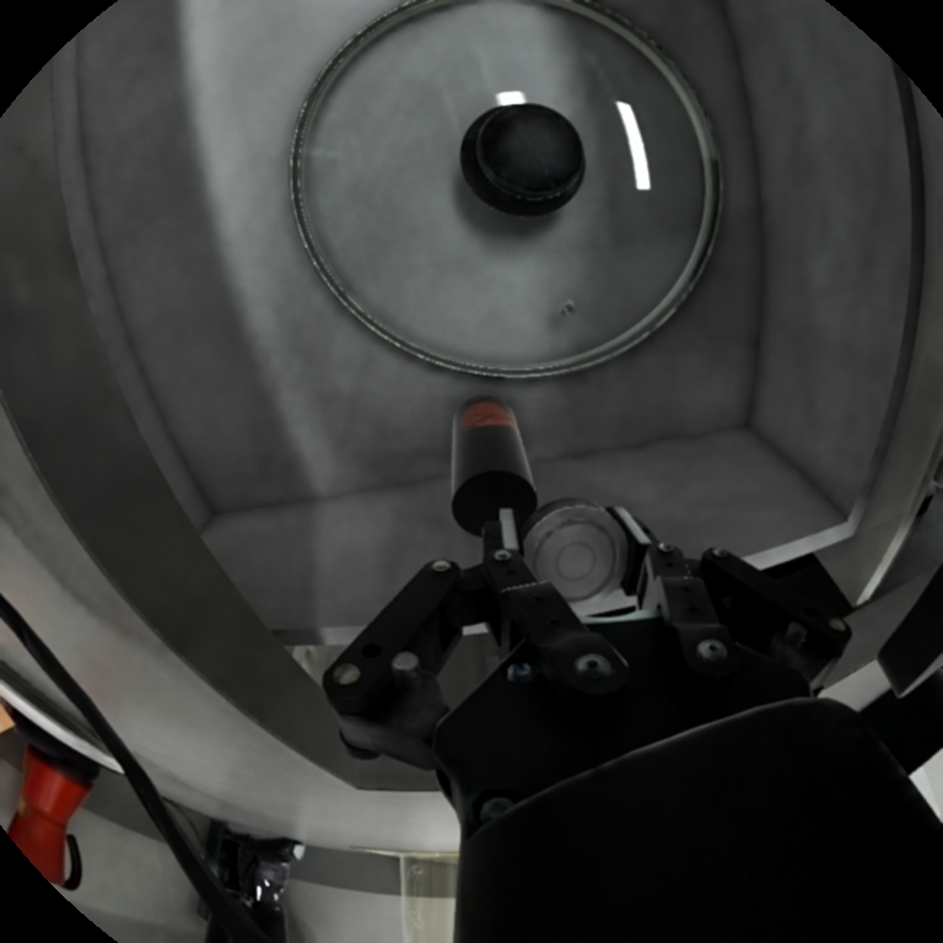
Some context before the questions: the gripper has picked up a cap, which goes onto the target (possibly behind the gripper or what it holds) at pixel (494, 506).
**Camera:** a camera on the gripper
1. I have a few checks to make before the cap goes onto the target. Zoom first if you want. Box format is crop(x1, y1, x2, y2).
crop(360, 330, 730, 700)
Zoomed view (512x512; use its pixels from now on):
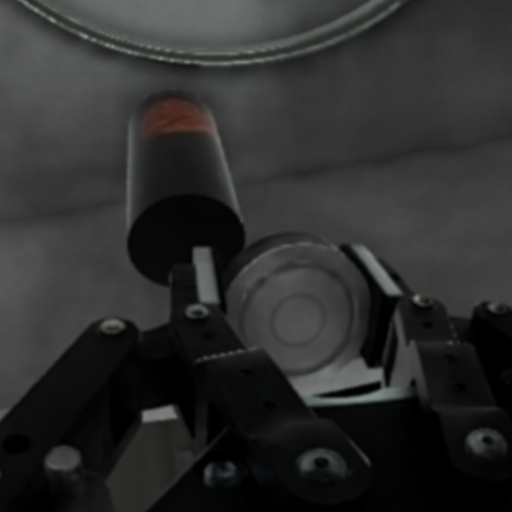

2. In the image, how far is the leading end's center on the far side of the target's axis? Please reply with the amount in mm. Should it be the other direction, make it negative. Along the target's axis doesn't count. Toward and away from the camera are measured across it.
-4

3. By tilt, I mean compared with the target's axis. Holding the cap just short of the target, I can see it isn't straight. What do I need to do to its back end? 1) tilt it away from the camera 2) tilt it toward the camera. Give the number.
1

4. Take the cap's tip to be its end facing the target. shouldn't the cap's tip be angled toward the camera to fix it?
yes

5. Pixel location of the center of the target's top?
(186, 244)

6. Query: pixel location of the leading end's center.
(287, 303)

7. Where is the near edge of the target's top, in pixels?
(173, 195)

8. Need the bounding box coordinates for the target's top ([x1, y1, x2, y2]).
[126, 194, 246, 288]

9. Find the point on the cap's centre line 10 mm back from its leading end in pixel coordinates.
(295, 316)

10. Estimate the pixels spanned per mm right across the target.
3.0

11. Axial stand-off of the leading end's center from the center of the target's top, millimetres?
40 mm

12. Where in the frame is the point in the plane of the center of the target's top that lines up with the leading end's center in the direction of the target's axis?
(261, 218)

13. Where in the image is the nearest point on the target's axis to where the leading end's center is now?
(197, 332)

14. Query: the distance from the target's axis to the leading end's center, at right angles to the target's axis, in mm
26
